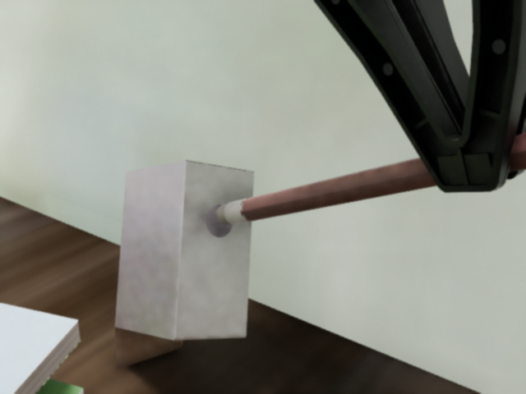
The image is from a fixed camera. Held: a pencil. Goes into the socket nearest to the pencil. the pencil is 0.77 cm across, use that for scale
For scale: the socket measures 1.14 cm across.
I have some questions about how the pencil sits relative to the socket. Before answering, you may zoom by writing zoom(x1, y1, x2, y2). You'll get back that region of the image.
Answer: zoom(170, 150, 290, 270)
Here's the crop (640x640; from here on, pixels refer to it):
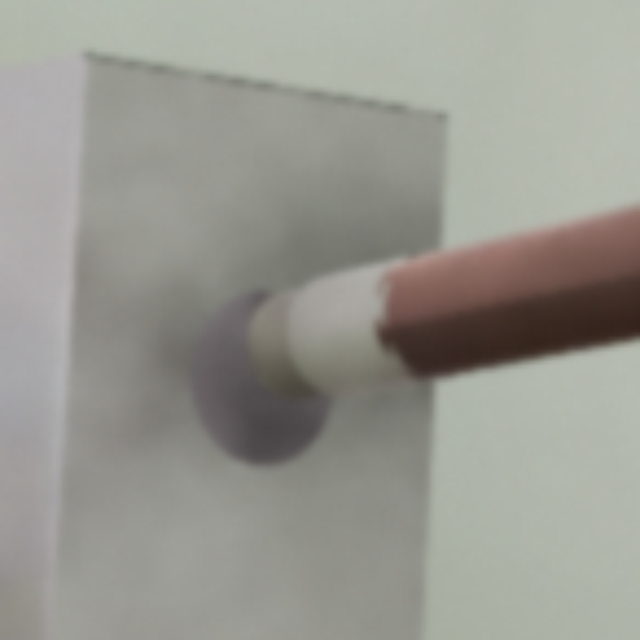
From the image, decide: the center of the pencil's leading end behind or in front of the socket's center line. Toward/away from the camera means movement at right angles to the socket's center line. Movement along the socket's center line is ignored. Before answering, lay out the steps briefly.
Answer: Leading end at [284, 348], socket at [263, 378]
Gap along the axis ≈ 5.1 mm
Pushed straight in, it lands at [238, 351]
Its miss has a component of 23.7 px toward the viewer
Scale that way ≈ 12.68 px/mm
Offset = 23.7 / 12.68 = 1.9 mm
Final answer: In front
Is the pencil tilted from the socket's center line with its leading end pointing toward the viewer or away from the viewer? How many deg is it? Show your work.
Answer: Leading end at [284, 348]
30 mm back along its center line: [583, 283]
If it were straight, that would be at [589, 328]
The difference has a component of 2.8 px toward the viewer
At about 13.42 px/mm, that's 2.8 / 13.42 = 0.2 mm
Its tail end leans asin(0.2 / 30) = 0° that way
Final answer: 0 degrees
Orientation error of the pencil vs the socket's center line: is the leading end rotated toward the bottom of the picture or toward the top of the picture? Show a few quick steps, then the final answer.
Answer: Leading end at [284, 348]
30 mm back along its center line: [583, 283]
If it were straight, that would be at [589, 328]
The difference has a component of 44.8 px toward the top of the picture
At about 17.64 px/mm, that's 44.8 / 17.64 = 2.5 mm
Its tail end leans asin(2.5 / 30) = 5° that way, so its leading end points toward the bottom of the picture
Final answer: Down
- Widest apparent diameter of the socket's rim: 176 px
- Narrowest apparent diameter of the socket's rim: 144 px
